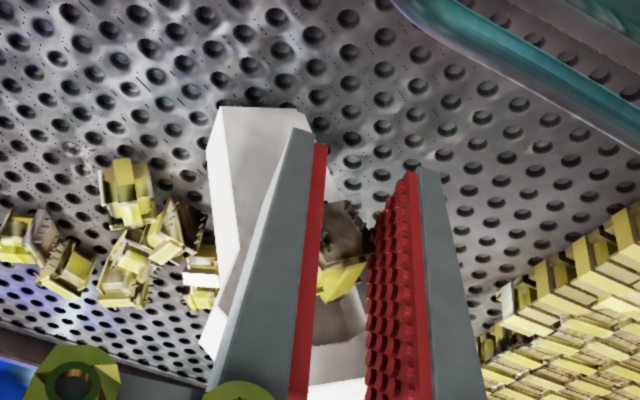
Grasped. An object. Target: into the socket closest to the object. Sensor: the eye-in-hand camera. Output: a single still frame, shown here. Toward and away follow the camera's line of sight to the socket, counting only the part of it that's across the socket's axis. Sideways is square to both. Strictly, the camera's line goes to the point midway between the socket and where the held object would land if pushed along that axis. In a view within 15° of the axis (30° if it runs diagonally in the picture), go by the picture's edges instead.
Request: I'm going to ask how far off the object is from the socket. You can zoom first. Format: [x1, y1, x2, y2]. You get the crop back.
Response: [180, 150, 430, 400]
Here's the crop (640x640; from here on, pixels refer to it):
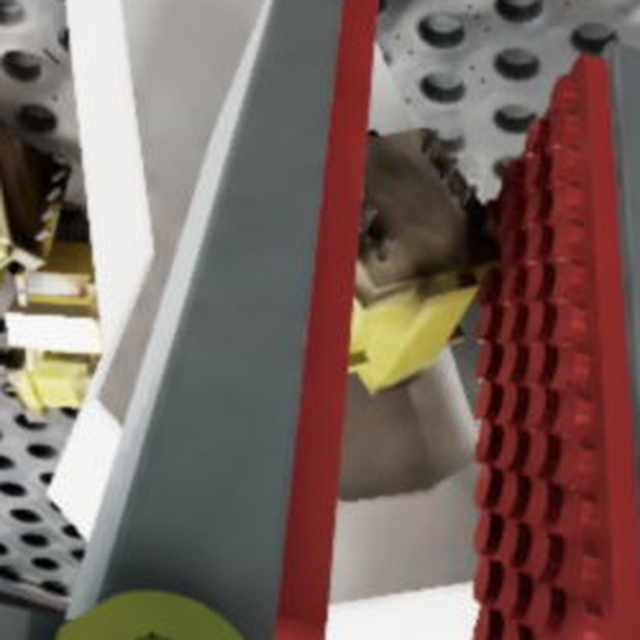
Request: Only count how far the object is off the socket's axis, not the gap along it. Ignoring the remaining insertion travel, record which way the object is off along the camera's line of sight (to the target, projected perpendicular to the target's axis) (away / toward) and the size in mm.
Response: Away, 2.9 mm
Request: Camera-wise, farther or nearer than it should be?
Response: Farther
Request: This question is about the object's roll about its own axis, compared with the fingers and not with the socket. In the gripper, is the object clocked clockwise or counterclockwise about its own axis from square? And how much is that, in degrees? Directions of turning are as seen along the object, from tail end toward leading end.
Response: 33.5° counterclockwise
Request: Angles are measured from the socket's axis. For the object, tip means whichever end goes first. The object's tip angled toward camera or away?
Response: toward
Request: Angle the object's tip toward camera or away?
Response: away
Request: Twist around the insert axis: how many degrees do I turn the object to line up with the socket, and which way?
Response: 11.1°, clockwise
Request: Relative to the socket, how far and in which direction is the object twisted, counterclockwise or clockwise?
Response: It's twisted 11.1° counterclockwise.
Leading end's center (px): (348, 308)
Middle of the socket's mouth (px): (350, 374)
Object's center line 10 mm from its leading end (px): (387, 234)
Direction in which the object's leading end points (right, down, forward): [-0.33, 0.69, 0.65]
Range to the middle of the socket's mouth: 14.9 cm
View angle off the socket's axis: 34.1°
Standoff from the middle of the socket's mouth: 3.7 mm
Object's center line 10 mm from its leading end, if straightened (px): (387, 249)
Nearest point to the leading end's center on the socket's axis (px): (365, 354)
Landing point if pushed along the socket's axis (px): (334, 329)
